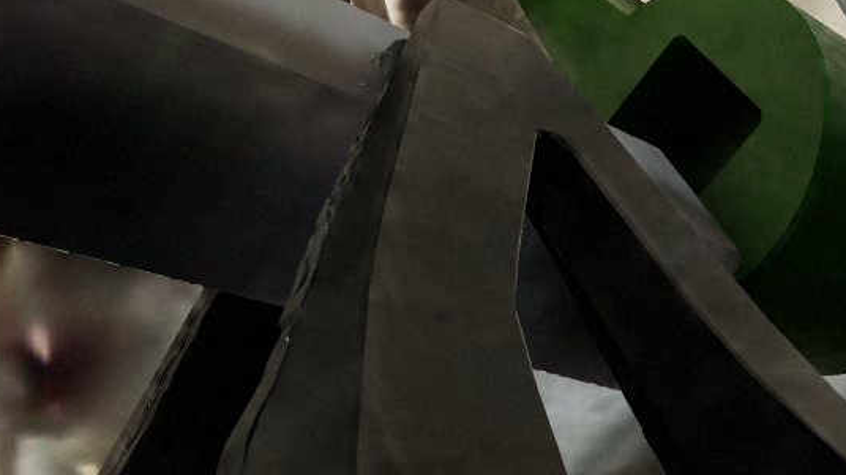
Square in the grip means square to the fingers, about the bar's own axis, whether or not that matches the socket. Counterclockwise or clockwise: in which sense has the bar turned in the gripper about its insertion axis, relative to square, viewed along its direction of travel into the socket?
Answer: Counterclockwise
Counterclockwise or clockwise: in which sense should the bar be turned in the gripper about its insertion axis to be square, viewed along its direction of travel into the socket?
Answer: Clockwise
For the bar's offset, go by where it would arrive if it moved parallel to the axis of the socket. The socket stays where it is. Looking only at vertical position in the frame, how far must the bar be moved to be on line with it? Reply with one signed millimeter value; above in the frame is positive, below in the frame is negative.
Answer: +15.2 mm
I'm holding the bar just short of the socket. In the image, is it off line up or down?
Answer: down
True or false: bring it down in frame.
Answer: False
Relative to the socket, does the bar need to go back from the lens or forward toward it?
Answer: Back from the lens, 8.0 mm.
